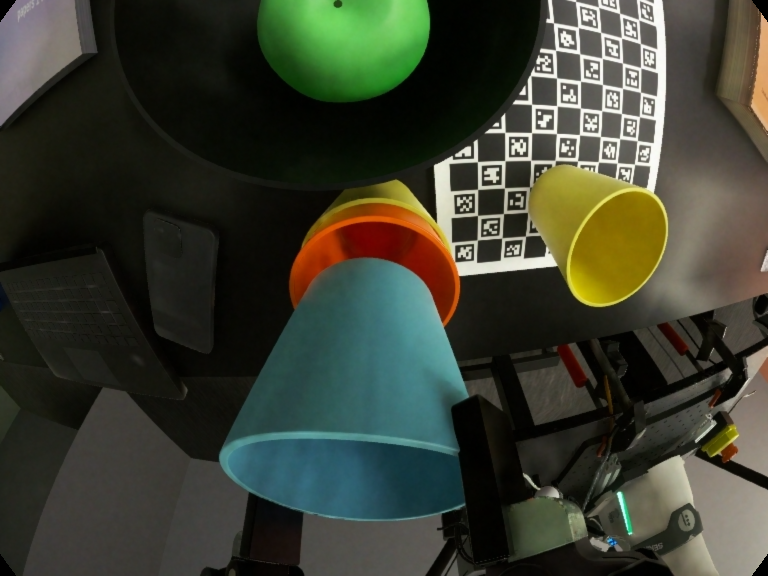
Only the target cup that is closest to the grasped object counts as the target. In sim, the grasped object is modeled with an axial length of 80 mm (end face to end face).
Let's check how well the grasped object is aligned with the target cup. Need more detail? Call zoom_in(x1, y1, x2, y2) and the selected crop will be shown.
zoom_in(210, 90, 670, 550)
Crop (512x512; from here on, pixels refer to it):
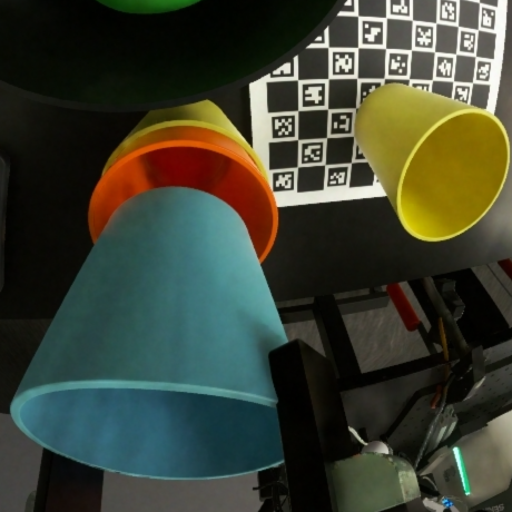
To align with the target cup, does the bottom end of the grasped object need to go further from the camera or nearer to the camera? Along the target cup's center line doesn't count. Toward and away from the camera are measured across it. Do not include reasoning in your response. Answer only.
nearer
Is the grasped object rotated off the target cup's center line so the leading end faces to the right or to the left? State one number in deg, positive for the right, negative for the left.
1
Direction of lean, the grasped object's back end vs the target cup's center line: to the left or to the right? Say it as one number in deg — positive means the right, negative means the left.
-1
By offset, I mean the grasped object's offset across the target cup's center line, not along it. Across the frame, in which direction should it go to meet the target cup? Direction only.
right
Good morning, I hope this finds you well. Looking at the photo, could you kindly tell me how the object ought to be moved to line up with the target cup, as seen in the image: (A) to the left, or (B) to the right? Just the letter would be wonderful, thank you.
B
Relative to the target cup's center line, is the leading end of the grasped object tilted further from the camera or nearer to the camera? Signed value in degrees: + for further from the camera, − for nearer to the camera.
-2
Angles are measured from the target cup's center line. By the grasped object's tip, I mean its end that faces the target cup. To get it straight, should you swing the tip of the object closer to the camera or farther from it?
farther
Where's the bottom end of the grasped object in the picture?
(176, 246)
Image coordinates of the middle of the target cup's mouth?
(182, 230)
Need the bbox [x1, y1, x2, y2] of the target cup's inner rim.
[94, 148, 271, 293]
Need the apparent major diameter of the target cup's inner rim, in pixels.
178 px
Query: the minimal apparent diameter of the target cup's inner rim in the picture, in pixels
144 px
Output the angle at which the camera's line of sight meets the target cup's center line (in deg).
37°
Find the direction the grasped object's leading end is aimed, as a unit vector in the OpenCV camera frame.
[0.02, -0.60, 0.80]
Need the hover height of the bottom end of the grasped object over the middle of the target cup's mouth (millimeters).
5.5 mm
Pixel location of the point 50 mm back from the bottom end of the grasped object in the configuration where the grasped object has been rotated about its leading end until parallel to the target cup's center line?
(172, 351)
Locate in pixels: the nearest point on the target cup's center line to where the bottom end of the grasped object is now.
(182, 238)
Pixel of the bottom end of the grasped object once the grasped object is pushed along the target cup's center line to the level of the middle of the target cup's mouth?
(176, 237)
